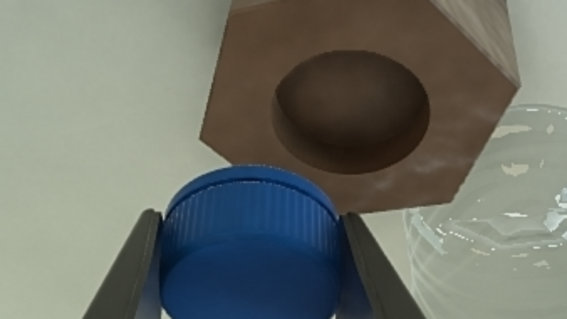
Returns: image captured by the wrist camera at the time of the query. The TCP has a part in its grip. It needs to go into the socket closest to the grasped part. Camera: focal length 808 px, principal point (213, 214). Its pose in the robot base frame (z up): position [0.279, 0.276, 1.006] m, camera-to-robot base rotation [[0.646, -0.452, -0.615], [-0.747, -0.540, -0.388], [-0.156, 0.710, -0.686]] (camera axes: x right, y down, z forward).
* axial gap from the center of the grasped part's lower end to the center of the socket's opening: 33.4 mm
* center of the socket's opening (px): (348, 116)
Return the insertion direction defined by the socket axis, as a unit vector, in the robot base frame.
[0.00, 0.00, -1.00]
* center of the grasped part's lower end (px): (250, 229)
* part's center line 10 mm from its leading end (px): (249, 274)
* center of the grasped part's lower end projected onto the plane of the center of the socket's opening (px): (271, 109)
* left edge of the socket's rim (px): (270, 108)
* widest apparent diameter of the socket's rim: 160 px
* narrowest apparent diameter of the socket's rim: 125 px
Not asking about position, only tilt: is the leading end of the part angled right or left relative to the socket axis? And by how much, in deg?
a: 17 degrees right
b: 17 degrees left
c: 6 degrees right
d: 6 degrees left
d
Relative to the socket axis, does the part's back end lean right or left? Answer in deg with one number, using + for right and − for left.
6
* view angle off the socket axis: 39 degrees
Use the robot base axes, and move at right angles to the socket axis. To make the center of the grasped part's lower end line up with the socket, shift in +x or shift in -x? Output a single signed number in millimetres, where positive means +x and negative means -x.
10.1
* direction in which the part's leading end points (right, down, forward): [0.06, -0.71, 0.70]
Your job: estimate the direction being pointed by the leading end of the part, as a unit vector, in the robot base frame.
[-0.07, 0.07, -0.99]
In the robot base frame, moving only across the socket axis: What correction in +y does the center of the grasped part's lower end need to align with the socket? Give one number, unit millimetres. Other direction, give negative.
-11.6
